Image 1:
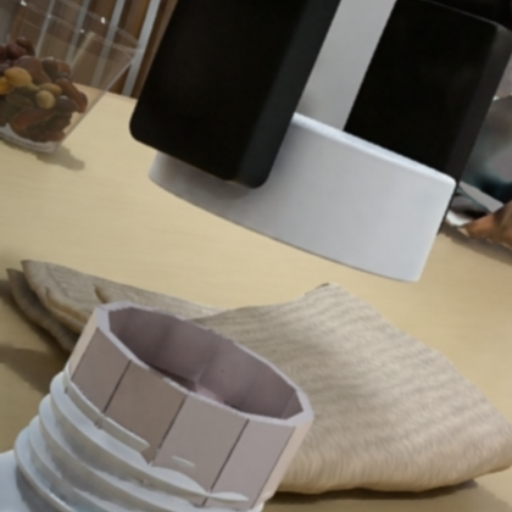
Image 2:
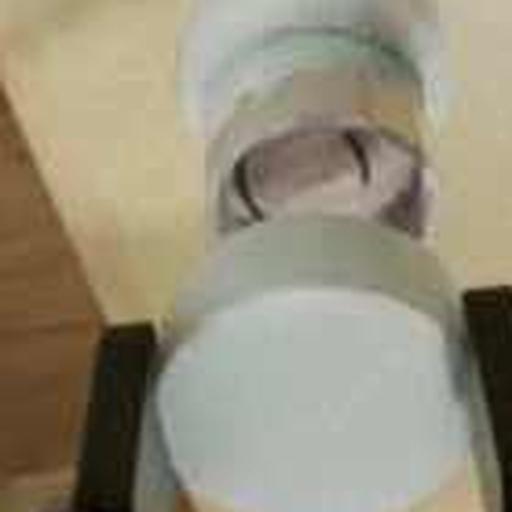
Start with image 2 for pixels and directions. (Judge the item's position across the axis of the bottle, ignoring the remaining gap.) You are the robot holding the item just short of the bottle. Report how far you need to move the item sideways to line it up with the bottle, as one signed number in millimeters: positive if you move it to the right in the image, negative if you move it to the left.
+2.0 mm

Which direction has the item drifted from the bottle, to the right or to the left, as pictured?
It has drifted to the left.

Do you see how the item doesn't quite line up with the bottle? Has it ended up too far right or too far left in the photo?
It's ended up too far left.

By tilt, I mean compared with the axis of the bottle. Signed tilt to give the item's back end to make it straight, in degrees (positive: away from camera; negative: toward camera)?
+8°

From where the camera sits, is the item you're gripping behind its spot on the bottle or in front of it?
Behind

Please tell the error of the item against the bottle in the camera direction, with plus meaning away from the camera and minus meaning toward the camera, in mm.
+3.1 mm
